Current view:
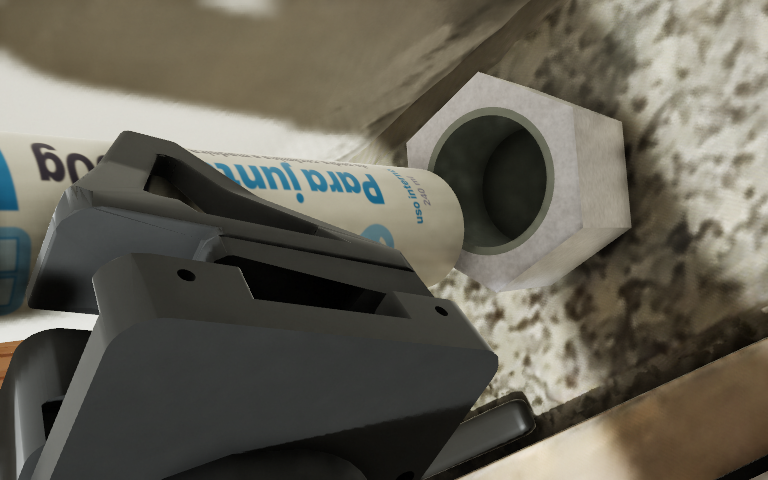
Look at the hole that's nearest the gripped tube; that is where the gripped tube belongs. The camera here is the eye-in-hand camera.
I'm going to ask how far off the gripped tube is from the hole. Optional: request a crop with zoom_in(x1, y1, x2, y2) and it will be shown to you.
zoom_in(250, 0, 670, 420)
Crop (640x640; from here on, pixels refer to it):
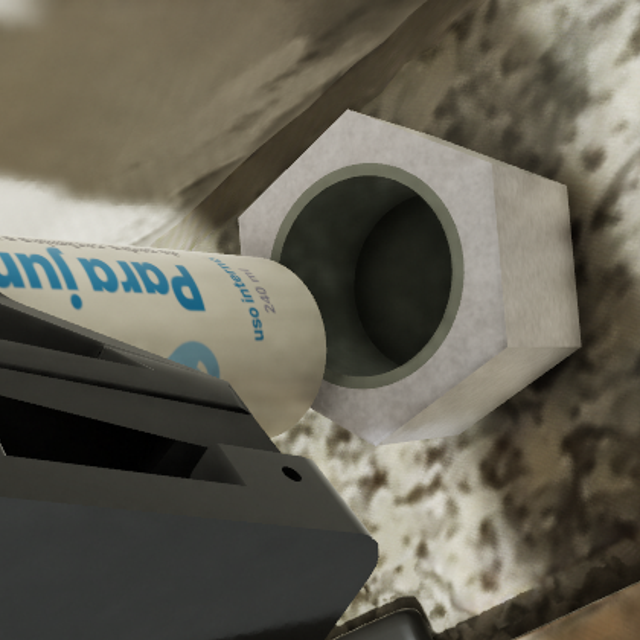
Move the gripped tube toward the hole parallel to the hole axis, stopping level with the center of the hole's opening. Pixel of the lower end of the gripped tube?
(263, 349)
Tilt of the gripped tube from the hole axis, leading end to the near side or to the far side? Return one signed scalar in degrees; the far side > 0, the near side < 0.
0
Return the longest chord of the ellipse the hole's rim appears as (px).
202 px
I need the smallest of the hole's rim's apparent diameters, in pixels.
173 px
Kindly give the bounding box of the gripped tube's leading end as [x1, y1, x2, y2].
[178, 257, 326, 440]
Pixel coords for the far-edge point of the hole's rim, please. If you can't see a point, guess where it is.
(278, 275)
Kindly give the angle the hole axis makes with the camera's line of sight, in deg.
31 degrees
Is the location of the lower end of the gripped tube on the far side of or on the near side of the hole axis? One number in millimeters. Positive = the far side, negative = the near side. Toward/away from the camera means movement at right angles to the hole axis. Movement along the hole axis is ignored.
28
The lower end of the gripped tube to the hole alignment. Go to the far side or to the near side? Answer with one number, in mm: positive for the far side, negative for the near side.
-28
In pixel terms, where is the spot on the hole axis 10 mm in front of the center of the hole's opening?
(338, 274)
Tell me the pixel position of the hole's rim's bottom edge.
(355, 376)
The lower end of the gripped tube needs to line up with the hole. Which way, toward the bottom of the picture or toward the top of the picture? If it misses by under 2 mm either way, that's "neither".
up
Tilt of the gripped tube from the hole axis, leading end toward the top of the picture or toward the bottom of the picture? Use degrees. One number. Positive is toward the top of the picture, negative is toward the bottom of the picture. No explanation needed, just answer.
0
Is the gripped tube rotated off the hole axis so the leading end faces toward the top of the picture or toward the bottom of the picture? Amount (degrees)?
0 degrees
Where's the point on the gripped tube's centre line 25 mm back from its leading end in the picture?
(186, 350)
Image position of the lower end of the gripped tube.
(248, 349)
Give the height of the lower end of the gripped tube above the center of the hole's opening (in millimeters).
7 mm
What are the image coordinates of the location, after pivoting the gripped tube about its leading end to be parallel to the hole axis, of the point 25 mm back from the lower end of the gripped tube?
(186, 349)
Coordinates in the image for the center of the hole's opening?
(360, 276)
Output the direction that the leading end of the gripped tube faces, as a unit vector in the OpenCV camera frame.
[0.63, -0.02, 0.78]
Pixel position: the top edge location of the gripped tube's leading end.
(251, 257)
